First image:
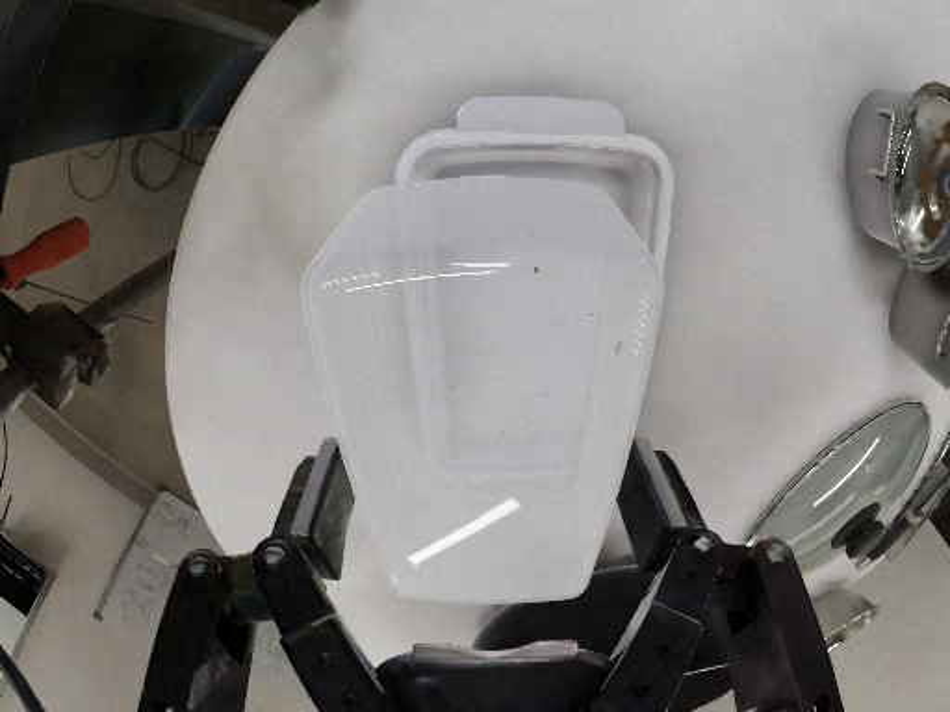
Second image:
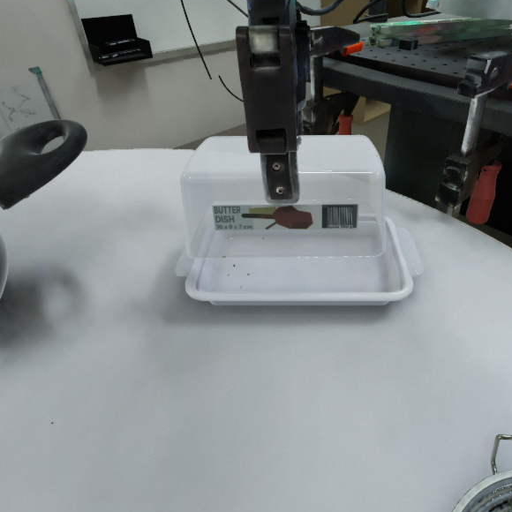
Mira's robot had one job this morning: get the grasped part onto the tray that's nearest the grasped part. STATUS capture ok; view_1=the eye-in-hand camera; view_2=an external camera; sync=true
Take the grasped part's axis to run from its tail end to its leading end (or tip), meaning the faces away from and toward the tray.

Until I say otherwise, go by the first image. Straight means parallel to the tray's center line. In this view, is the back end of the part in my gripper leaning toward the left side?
Yes

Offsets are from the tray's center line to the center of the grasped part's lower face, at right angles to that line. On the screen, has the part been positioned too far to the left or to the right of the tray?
It has been positioned too far to the left.

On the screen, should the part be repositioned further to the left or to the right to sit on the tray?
It should be repositioned further to the right.

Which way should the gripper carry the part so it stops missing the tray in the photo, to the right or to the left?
It should carry it to the right.

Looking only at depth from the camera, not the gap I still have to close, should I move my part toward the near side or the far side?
Toward the near side.
